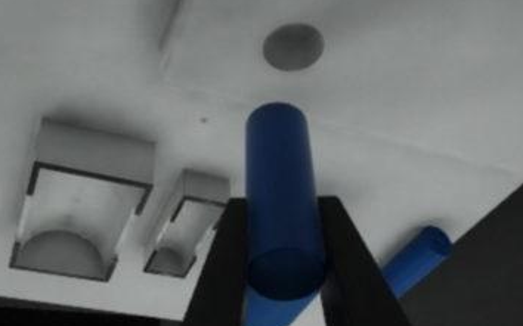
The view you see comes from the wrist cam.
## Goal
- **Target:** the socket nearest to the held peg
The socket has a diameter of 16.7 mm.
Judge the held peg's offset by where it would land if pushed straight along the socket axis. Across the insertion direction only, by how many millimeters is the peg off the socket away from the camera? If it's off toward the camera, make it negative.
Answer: +3.7 mm
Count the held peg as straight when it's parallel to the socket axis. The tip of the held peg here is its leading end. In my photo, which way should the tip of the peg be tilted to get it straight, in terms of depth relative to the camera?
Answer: Toward the camera
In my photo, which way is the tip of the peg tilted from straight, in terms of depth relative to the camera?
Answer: Away from the camera
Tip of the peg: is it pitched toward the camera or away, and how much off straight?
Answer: Away, 10.7°
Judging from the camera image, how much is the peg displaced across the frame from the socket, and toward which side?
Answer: 7.4 mm toward the left
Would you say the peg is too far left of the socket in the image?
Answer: Yes
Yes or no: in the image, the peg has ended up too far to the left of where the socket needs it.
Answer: Yes
